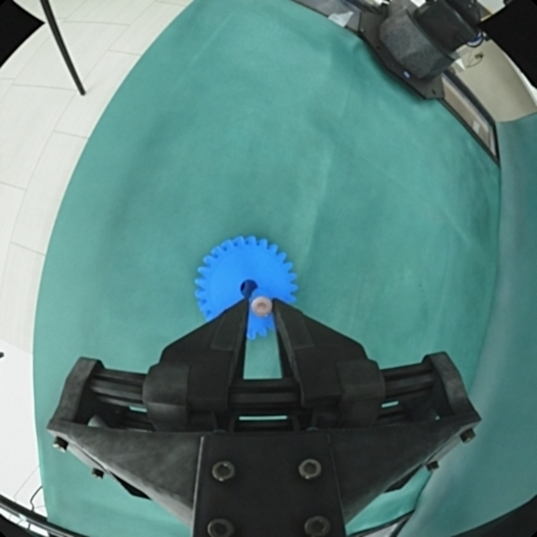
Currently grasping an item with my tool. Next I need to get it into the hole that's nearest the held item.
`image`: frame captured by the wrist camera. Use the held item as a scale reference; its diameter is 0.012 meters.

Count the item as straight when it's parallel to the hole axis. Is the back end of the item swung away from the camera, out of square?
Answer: No
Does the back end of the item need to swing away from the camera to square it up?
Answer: Yes
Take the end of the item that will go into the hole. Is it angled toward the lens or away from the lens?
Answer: Away from the lens
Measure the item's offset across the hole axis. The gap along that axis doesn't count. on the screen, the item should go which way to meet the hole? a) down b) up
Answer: b
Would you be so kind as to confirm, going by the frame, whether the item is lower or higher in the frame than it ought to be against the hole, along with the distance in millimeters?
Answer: Lower, 2.8 mm
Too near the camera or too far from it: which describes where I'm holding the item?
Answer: Too far from it.
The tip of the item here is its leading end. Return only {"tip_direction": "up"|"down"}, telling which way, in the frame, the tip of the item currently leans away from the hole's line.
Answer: {"tip_direction": "up"}
